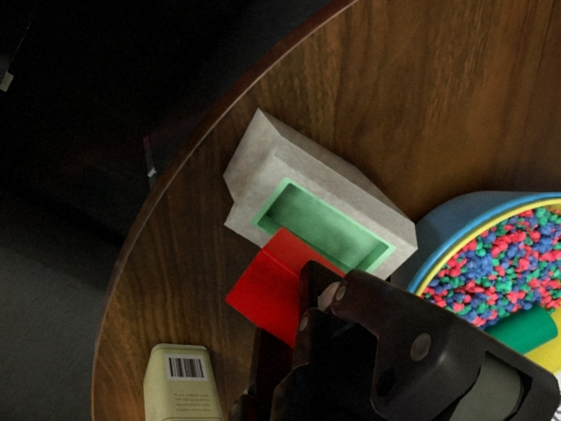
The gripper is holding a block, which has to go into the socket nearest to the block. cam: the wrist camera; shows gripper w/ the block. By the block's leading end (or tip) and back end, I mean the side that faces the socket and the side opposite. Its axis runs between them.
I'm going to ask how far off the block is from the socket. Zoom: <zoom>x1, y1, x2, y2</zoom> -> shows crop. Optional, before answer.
<zoom>200, 90, 480, 370</zoom>
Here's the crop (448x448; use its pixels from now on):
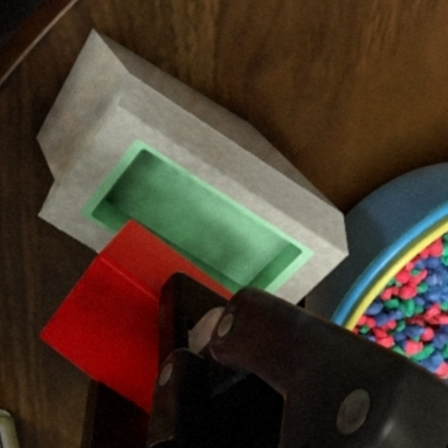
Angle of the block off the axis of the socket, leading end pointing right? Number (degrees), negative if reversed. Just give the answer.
8
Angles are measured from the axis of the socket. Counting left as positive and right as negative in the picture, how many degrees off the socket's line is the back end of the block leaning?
8°
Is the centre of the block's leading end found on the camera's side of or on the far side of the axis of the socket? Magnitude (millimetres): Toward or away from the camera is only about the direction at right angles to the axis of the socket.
0.4 mm to the camera's side
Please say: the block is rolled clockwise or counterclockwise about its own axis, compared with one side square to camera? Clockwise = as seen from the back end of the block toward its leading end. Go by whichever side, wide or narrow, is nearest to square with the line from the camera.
Clockwise
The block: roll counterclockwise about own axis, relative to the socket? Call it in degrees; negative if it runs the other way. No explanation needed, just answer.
2
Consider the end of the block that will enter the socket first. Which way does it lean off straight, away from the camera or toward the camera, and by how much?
Away from the camera, 15°
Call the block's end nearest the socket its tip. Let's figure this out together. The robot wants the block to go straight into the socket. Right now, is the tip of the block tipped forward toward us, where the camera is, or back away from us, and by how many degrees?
Back away from us, 15 degrees.
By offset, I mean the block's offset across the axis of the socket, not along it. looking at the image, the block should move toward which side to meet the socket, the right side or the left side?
the left side
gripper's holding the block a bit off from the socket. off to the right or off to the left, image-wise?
to the right
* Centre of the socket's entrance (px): (195, 232)
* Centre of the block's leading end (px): (189, 321)
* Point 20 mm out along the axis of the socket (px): (190, 270)
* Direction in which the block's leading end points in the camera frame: [0.27, -0.26, 0.93]
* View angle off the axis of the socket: 35 deg
